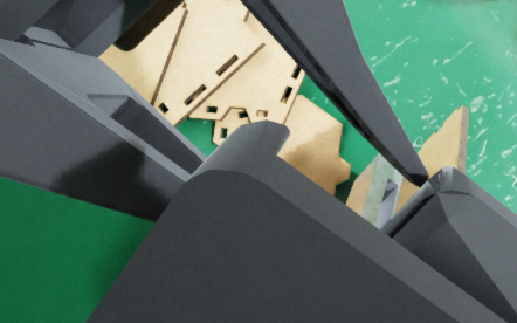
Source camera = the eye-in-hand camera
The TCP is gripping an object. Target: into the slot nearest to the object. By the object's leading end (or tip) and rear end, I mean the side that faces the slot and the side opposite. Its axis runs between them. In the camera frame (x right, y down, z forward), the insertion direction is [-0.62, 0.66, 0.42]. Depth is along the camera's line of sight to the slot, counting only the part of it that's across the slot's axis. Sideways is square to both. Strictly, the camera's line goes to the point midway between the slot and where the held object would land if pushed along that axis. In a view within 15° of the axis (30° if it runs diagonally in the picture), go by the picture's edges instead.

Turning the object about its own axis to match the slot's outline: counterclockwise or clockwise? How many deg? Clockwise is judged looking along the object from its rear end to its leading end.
clockwise, 1°
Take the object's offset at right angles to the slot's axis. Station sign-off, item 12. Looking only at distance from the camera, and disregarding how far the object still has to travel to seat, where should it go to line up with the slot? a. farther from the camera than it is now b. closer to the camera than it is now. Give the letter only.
b
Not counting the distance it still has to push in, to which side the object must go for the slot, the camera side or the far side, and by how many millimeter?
To the camera side, 6.9 mm.
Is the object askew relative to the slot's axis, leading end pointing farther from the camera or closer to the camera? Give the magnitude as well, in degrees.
farther, 3°
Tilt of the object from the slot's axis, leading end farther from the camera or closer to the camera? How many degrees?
farther, 3°
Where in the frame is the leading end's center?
(399,206)
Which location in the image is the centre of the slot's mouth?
(382,225)
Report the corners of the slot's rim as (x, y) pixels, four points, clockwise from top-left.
(388,177), (398,185), (374,288), (360,278)
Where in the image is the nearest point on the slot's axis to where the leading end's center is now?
(393,213)
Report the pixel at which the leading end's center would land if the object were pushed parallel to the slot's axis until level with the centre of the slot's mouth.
(389,217)
